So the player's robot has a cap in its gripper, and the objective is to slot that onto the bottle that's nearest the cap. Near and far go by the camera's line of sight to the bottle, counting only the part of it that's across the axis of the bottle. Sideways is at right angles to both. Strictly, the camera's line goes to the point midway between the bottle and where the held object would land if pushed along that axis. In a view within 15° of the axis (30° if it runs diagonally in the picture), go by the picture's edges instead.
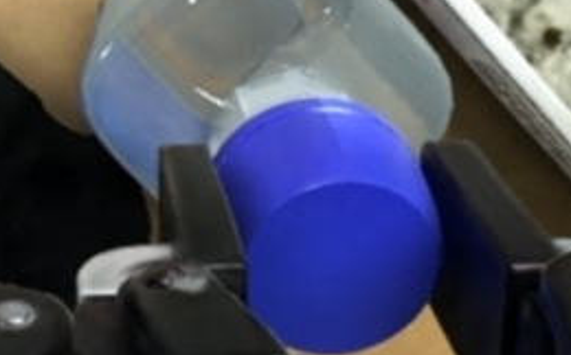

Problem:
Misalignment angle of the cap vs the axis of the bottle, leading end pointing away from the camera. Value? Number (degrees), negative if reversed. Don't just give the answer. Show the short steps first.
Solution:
If it were straight, the cap would be seen about 19° from end-on
It's seen about 28° from end-on
Its tail end leans 28 - 19 = 9° further from the camera, so its leading end points nearer to the camera
=> -9
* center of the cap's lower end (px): (308, 196)
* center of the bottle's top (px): (298, 171)
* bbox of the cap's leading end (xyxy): [199, 95, 417, 291]
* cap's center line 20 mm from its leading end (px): (338, 264)
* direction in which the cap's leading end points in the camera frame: [-0.03, -0.32, 0.95]
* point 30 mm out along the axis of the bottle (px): (327, 235)
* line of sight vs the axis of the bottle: 18 degrees
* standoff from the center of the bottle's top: 14.0 mm
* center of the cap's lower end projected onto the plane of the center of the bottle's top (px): (296, 169)
